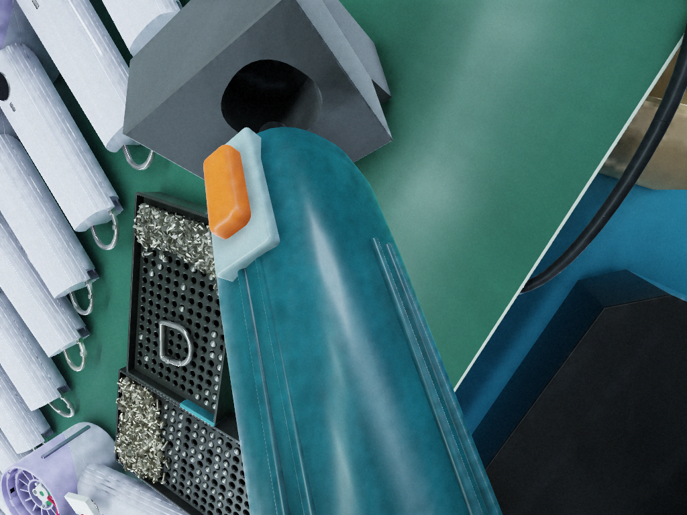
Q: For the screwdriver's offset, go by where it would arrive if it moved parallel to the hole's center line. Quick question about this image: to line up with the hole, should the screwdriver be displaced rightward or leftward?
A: It should be displaced rightward.

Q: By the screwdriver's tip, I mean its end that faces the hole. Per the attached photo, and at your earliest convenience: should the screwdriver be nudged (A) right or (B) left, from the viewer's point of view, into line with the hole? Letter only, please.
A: A

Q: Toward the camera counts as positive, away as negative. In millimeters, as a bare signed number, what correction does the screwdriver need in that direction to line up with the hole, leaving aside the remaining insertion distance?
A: 7.2

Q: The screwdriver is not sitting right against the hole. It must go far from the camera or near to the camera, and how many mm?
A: Near to the camera, by 7.2 mm.

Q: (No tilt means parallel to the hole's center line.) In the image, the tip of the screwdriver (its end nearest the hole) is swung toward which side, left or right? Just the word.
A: left

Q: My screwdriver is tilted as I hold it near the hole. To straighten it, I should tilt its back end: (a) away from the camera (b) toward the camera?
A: a

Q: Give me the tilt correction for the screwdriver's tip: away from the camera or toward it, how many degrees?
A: Toward the camera, 6°
